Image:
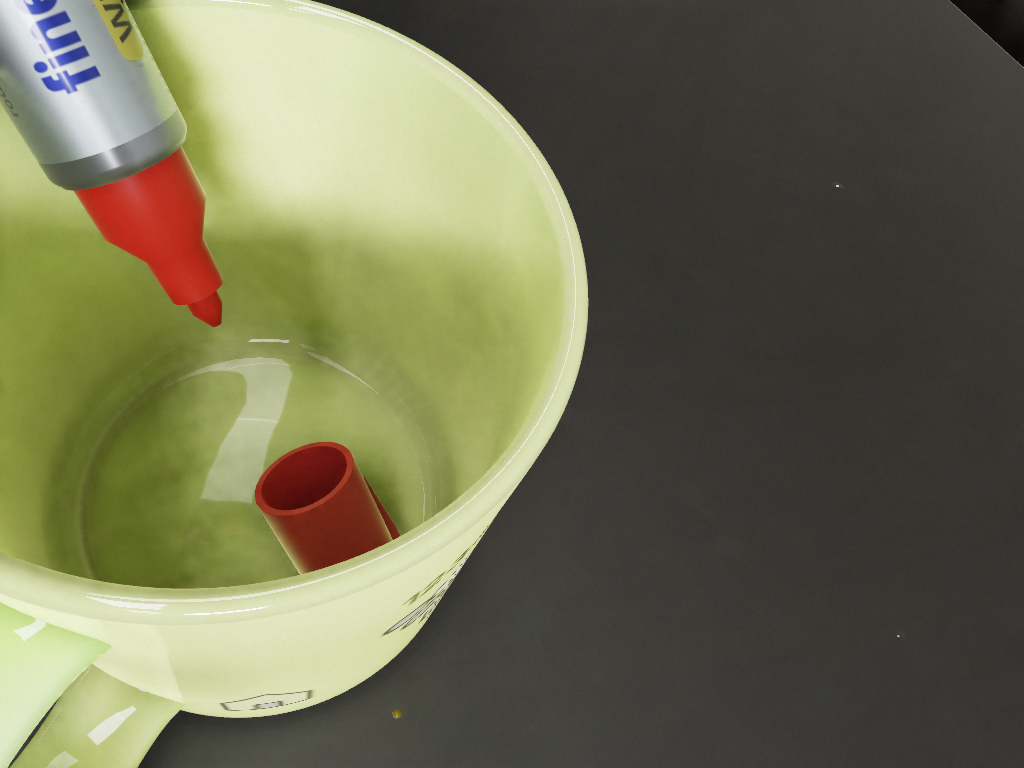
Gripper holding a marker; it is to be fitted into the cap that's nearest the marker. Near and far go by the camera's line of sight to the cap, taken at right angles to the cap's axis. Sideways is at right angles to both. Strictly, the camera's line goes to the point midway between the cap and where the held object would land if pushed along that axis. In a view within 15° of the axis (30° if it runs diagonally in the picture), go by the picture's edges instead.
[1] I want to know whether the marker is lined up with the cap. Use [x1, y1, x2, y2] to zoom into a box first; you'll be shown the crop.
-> [0, 20, 570, 590]
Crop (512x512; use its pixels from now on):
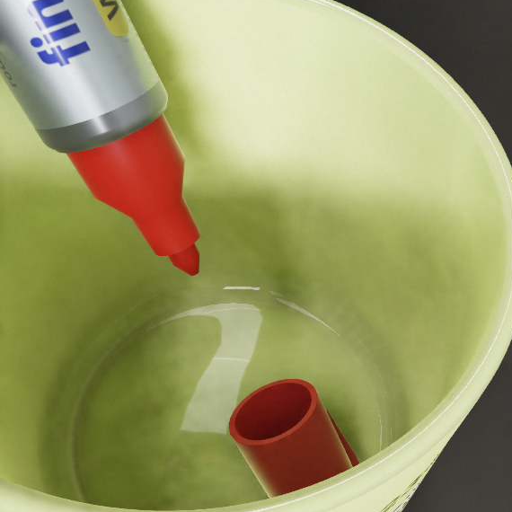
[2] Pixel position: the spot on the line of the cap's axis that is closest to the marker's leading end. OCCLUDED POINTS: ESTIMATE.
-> [198, 273]
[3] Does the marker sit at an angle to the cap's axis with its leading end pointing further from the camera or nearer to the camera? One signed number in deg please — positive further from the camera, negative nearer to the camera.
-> 1
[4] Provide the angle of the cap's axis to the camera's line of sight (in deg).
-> 53°
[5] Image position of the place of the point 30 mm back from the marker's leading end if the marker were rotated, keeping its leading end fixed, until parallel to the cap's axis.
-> [99, 98]
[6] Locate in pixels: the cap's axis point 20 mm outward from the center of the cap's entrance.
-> [228, 328]
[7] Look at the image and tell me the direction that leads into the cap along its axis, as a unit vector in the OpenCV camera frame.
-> [0.23, 0.77, 0.59]
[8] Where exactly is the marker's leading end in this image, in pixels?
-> [195, 274]
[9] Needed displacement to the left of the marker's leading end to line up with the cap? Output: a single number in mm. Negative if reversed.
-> -1
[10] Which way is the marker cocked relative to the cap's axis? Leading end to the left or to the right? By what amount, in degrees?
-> Right, 1°
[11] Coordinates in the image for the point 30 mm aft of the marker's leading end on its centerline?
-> [96, 100]
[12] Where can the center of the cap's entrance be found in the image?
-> [273, 410]
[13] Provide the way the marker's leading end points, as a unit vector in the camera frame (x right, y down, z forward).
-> [0.24, 0.76, 0.60]
